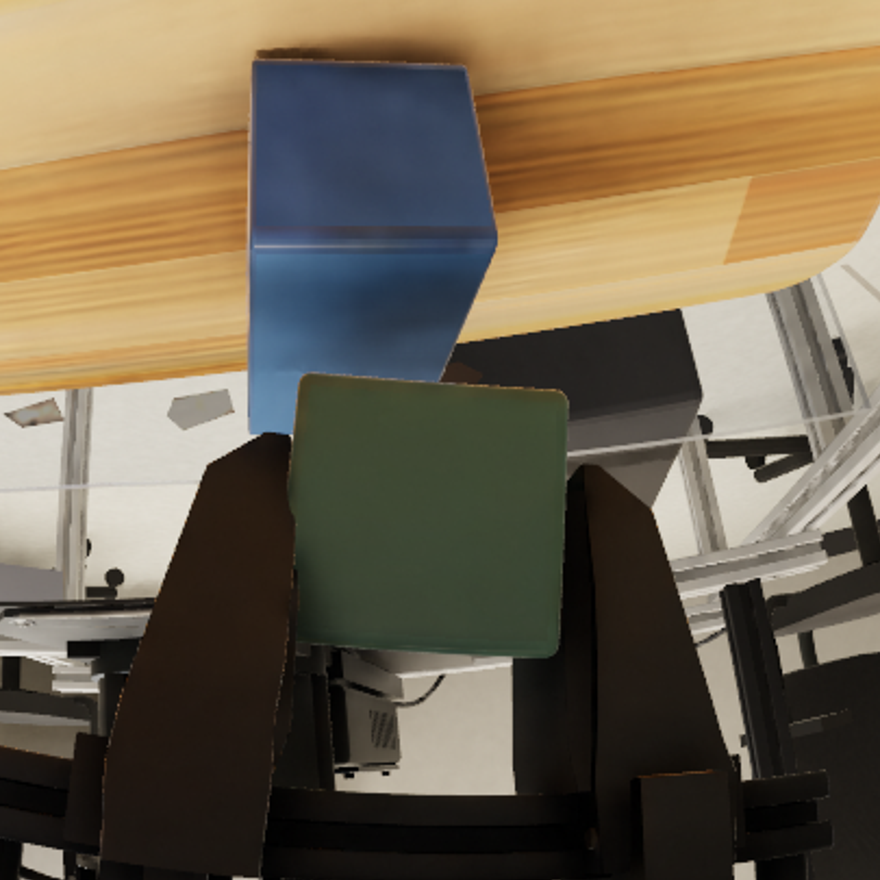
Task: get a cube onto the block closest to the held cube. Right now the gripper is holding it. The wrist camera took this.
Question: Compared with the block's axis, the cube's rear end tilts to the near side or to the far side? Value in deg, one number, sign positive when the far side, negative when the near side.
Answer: 10

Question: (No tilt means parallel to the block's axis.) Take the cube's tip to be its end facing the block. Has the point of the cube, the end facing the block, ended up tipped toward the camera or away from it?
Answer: Toward the camera

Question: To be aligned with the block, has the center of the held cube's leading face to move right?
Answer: No

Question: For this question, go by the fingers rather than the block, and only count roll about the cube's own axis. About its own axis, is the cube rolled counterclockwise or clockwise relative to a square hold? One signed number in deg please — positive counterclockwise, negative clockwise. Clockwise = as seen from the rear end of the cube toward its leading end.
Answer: 7

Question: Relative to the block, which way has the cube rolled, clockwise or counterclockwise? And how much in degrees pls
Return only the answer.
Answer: Counterclockwise, 7 degrees

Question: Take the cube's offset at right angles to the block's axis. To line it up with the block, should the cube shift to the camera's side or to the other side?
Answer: the other side

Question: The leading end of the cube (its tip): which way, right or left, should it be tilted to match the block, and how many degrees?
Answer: Left, 10°

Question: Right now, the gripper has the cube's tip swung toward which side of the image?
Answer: Right

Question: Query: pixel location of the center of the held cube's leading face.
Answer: [428, 406]

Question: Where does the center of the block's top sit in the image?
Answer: [351, 360]

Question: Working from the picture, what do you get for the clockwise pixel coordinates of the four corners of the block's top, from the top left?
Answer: [248, 243], [502, 244], [418, 434], [247, 438]

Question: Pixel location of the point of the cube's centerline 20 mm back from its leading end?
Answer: [416, 564]

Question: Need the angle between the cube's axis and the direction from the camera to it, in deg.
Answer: 78 degrees

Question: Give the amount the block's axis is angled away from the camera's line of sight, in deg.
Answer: 64 degrees

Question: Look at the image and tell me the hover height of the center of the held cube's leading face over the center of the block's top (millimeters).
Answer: 12 mm

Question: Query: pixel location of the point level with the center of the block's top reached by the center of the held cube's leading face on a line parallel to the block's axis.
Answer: [418, 322]

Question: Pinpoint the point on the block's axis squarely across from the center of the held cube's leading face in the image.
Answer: [357, 439]

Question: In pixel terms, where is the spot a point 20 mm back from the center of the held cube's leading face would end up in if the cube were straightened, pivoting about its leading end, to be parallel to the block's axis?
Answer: [445, 560]
